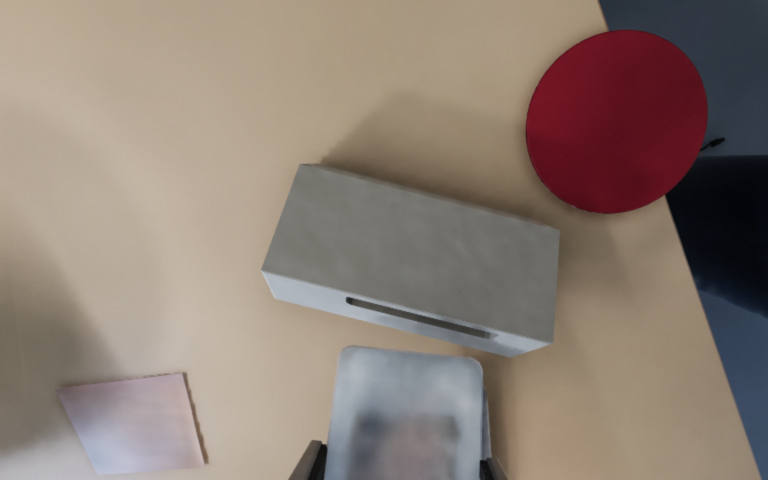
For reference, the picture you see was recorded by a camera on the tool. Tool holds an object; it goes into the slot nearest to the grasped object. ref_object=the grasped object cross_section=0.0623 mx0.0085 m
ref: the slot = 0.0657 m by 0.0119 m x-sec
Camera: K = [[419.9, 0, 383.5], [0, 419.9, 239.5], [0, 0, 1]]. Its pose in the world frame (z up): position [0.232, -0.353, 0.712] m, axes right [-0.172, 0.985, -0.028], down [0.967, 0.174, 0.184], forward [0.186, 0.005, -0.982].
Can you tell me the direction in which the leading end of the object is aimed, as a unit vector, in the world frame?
[-0.86, -0.06, -0.50]
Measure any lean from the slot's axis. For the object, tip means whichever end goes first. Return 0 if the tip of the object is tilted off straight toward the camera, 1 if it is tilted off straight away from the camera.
0
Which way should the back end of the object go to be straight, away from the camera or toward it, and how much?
Toward the camera, 5 degrees.
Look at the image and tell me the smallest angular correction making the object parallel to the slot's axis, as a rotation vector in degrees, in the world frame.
[4, -4, -6]
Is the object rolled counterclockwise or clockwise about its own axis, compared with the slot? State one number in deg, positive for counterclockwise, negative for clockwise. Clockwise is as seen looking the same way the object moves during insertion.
5
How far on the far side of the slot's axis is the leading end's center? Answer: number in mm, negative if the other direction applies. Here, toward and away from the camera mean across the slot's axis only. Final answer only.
11.3
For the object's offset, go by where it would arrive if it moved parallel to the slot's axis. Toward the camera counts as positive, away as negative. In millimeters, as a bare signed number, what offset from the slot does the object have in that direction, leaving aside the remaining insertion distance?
-11.3
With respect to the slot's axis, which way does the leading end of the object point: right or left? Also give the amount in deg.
7° left
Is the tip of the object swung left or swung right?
It's swung left.
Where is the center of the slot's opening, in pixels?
[420, 318]
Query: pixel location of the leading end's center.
[410, 351]
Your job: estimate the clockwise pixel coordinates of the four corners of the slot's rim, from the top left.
[346, 296], [500, 335], [490, 339], [345, 303]
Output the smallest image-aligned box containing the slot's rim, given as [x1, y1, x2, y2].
[345, 296, 500, 339]
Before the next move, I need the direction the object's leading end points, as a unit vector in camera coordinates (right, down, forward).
[0.10, -0.94, 0.33]
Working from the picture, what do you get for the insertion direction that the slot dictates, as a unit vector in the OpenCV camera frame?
[0.22, -0.89, 0.40]
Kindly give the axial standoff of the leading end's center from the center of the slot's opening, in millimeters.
12.4
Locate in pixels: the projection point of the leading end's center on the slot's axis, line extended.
[415, 347]
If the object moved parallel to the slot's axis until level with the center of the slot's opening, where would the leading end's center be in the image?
[416, 324]
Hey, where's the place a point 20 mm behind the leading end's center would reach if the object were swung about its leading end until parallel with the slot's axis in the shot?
[401, 399]
